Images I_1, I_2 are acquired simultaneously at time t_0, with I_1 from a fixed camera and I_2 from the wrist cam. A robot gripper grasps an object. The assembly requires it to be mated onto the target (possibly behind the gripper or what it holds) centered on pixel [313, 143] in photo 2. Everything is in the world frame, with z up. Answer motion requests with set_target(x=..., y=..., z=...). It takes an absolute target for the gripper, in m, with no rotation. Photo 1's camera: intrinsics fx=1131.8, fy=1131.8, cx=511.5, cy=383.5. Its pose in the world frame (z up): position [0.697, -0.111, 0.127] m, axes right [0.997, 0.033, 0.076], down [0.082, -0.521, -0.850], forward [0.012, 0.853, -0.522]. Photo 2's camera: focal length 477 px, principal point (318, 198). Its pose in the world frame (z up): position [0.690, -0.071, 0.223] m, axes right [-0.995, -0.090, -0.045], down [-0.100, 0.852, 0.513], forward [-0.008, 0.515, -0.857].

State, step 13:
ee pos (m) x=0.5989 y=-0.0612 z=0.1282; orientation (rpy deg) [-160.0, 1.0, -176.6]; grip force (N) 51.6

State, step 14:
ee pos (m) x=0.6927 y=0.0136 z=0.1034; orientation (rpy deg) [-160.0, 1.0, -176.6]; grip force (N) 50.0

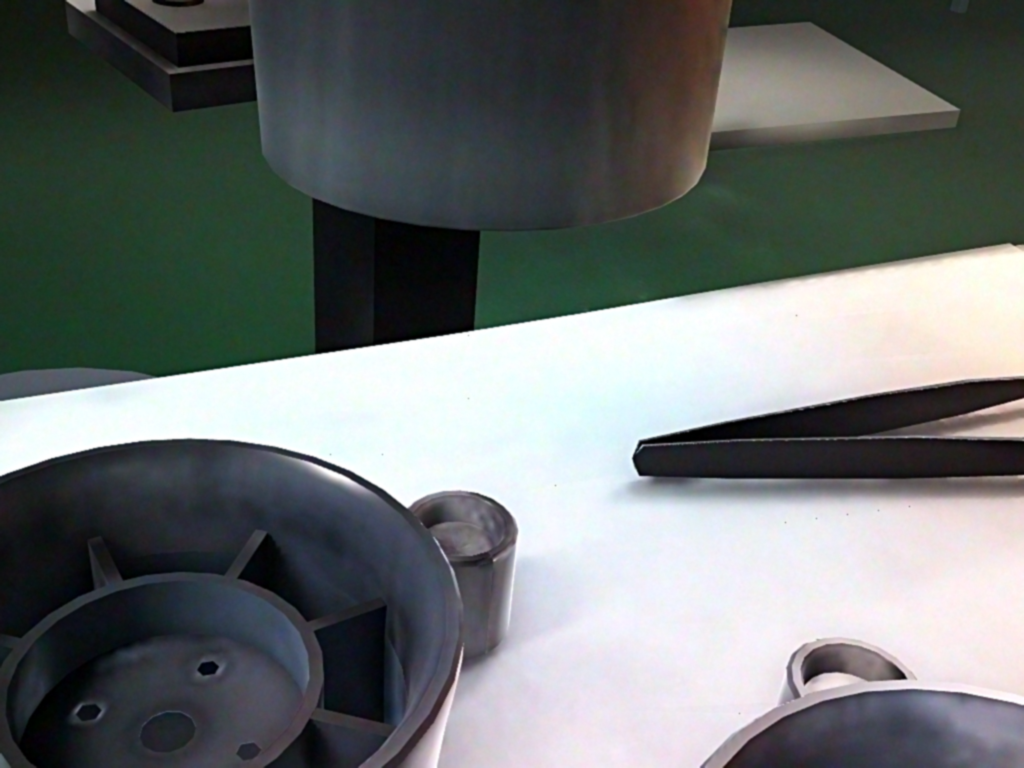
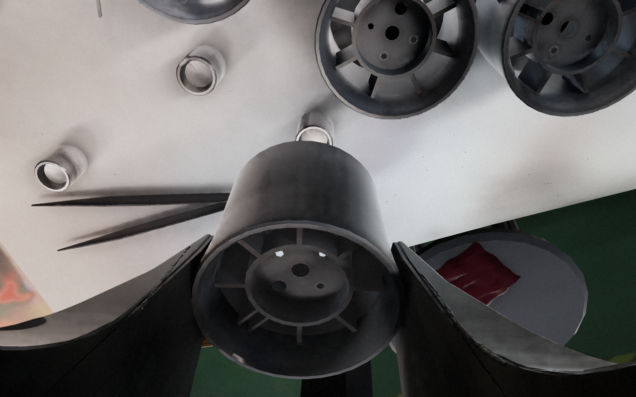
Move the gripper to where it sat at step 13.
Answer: set_target(x=0.5989, y=-0.0612, z=0.1282)
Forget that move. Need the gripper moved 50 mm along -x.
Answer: set_target(x=0.6427, y=0.0136, z=0.1034)
